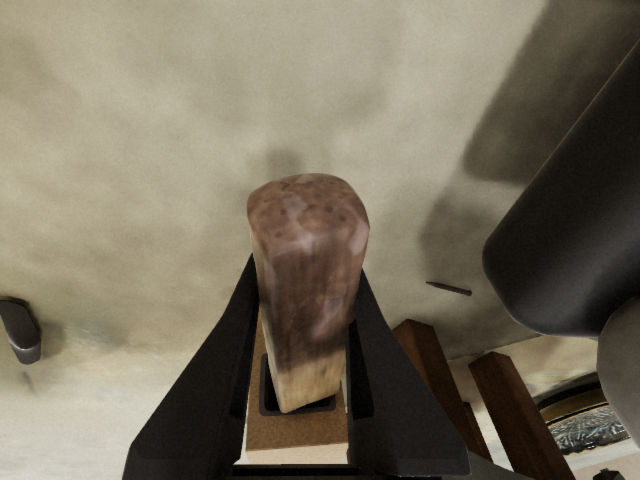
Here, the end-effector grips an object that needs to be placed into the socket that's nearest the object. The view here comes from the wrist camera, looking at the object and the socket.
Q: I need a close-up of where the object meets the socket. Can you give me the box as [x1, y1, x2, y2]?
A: [190, 210, 440, 460]
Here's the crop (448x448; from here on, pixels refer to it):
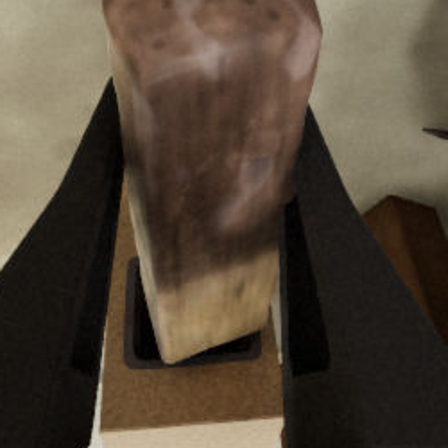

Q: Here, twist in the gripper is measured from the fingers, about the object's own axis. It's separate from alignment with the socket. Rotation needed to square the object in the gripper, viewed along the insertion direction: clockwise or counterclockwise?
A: Clockwise

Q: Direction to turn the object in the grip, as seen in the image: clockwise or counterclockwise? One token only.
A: clockwise

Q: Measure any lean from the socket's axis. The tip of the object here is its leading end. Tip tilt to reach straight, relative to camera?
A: 3° toward the camera.

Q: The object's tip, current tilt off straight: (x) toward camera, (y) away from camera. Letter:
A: y

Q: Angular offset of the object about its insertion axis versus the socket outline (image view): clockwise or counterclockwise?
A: counterclockwise

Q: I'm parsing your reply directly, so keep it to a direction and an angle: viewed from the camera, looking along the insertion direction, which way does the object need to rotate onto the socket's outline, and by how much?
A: clockwise 15°
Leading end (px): (202, 302)
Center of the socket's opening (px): (191, 305)
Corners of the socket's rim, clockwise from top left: (135, 262), (242, 256), (253, 352), (132, 361)
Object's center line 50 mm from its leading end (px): (203, 235)
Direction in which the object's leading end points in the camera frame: [-0.04, 0.68, 0.73]
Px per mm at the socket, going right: 2.9
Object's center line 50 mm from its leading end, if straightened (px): (206, 226)
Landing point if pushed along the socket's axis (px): (202, 305)
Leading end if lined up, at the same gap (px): (191, 302)
